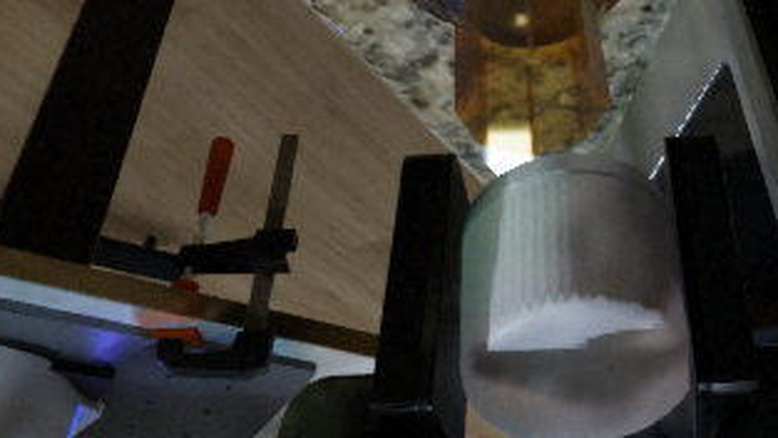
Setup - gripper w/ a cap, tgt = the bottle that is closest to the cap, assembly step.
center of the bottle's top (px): (533, 108)
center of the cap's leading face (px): (567, 229)
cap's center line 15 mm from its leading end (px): (576, 316)
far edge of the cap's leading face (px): (573, 297)
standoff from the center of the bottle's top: 24.6 mm
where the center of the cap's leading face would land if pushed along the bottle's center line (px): (553, 102)
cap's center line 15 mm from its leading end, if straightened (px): (577, 325)
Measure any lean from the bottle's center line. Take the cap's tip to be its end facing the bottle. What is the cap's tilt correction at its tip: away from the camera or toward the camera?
The tip needs 8.3° toward the camera.
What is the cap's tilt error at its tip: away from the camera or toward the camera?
The tip is off by 8.3° away from the camera.
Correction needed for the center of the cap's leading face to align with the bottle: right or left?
left
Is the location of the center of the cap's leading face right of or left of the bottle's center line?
right
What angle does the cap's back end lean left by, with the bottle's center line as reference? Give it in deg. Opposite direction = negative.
0.2
